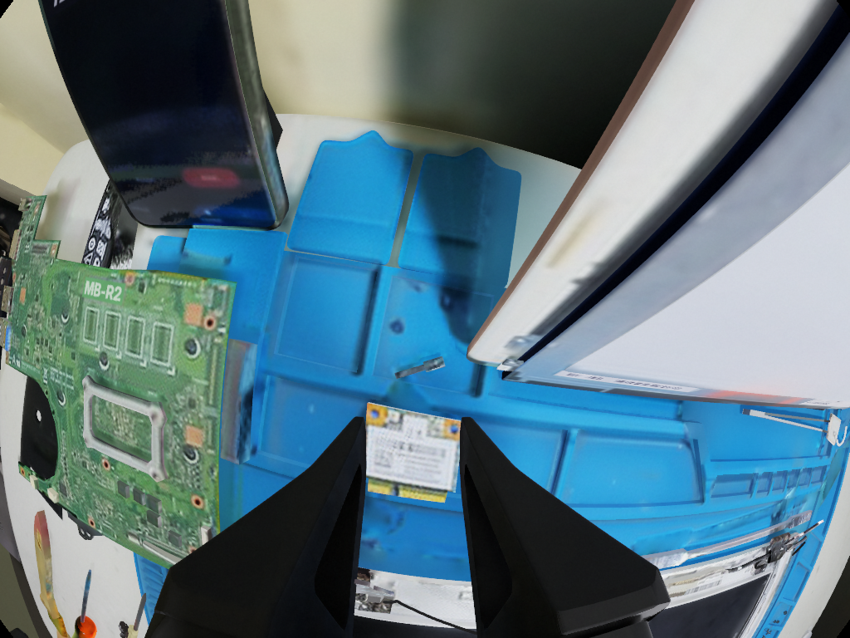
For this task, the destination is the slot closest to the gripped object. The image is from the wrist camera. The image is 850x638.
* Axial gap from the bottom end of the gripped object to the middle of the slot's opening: 5 mm
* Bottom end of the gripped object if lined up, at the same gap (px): [409, 454]
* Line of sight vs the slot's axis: 16°

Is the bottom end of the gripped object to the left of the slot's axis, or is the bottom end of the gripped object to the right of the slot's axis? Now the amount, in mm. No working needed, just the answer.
0 mm
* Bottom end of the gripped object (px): [410, 453]
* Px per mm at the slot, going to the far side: 2.8

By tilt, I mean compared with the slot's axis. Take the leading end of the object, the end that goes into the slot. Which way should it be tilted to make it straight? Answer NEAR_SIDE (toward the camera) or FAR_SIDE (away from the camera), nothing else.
NEAR_SIDE

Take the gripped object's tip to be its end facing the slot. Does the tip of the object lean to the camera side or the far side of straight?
It leans to the far side, by 4°.
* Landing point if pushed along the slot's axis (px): [411, 449]
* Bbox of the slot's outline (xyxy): [256, 374, 568, 506]
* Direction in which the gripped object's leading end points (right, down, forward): [-0.02, 0.16, 0.99]

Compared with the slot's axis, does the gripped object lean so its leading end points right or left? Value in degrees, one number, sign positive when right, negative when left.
0
